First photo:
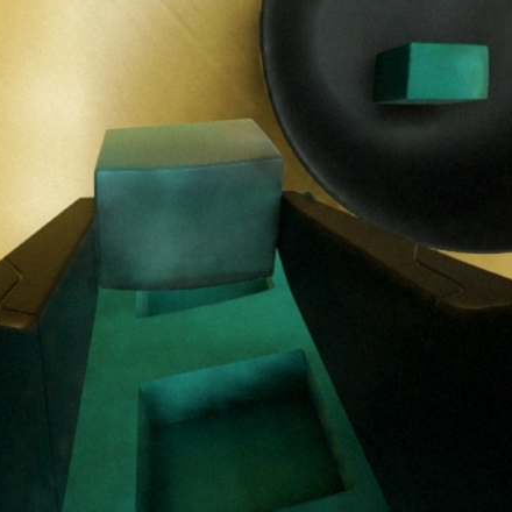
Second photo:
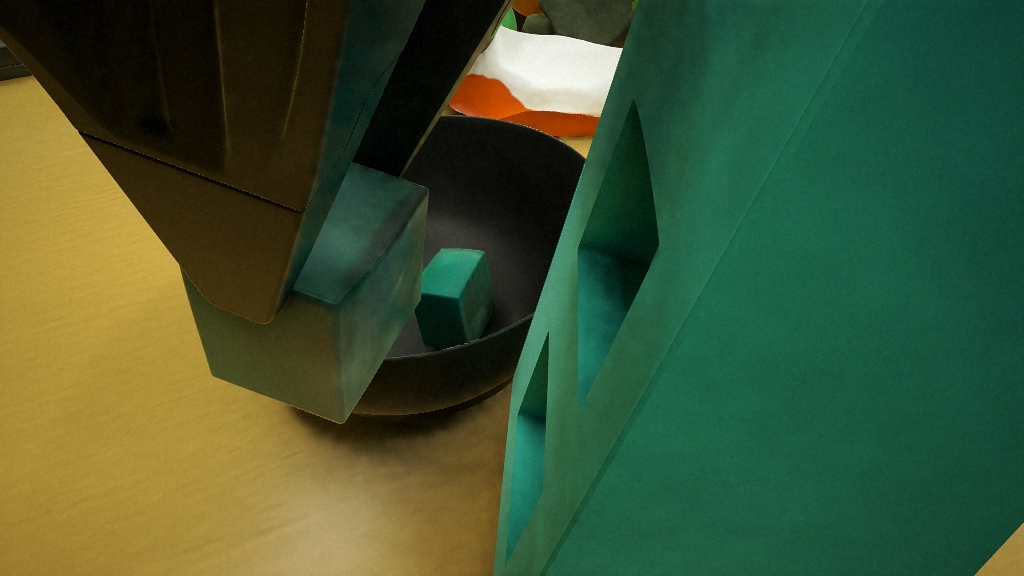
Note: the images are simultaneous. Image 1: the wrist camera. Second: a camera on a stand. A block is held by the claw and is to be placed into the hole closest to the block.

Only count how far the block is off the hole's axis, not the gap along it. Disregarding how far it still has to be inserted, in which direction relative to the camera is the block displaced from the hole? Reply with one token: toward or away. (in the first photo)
away
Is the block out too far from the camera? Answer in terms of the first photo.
Yes
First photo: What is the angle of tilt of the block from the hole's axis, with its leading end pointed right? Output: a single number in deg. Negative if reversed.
-11.6
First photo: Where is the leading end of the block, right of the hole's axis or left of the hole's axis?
left
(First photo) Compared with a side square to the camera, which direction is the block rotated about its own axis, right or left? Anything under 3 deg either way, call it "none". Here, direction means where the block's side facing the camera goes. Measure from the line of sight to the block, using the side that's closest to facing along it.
right
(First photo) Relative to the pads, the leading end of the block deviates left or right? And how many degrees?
right, 1.1 deg
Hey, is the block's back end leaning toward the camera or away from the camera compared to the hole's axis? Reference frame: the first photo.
away
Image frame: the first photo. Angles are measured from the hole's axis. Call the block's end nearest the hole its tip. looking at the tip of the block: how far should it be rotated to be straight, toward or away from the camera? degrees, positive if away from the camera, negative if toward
+2.1°
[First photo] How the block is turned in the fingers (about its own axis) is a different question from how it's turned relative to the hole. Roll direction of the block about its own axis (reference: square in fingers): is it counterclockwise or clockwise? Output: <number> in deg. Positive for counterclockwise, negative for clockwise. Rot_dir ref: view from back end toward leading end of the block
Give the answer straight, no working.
-1.0
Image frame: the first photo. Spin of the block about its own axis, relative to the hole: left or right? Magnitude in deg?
right, 1.2 deg
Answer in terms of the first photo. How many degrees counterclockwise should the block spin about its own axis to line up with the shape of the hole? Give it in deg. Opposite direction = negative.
-1.2
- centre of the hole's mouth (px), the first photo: (230, 428)
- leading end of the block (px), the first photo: (182, 253)
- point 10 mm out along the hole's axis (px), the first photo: (222, 397)
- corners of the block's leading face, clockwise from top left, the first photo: (107, 226), (245, 219), (277, 288), (101, 296)
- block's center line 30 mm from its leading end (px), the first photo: (180, 140)
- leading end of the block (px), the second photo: (394, 303)
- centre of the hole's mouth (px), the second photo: (607, 247)
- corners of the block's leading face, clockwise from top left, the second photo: (438, 182), (425, 301), (347, 432), (346, 305)
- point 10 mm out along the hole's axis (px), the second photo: (552, 235)
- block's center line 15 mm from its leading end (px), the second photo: (322, 279)
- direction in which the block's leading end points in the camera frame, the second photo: [0.95, 0.30, -0.10]
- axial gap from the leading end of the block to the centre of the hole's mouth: 35.4 mm
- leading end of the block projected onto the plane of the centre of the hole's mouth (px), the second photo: (573, 339)
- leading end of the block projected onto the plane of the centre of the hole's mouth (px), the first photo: (208, 359)
